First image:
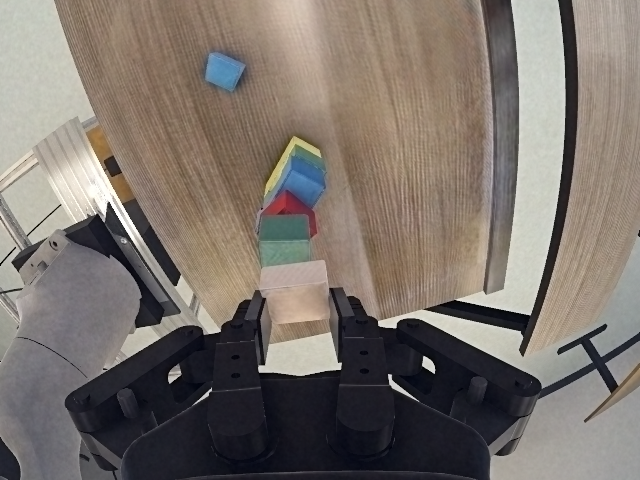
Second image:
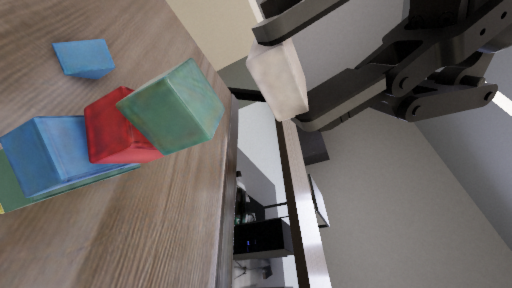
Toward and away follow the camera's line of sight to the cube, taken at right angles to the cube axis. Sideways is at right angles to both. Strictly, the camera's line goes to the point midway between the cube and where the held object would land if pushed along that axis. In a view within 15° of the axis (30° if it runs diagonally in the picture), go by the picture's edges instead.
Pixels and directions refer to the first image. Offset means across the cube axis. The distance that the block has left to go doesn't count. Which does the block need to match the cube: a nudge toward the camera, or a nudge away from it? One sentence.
It needs a nudge away from the camera.
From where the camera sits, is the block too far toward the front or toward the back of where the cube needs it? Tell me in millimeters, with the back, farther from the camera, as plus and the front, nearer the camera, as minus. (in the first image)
-8.4 mm
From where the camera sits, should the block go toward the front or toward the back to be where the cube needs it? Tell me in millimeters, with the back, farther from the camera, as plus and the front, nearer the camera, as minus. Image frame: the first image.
+8.4 mm
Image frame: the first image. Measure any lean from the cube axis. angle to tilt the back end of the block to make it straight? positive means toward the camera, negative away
+6°
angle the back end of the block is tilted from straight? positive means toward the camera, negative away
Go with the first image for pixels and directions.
-6°
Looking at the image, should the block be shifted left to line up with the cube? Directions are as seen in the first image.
Yes
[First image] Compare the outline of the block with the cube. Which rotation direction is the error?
Counterclockwise
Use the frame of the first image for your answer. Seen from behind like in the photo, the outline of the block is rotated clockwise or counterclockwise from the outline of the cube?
counterclockwise
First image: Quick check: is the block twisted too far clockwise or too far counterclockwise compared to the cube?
counterclockwise
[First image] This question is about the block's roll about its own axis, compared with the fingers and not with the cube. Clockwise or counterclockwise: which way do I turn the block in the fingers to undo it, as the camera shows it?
clockwise
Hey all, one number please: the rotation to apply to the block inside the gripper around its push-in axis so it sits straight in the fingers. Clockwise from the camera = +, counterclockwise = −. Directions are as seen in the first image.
8°
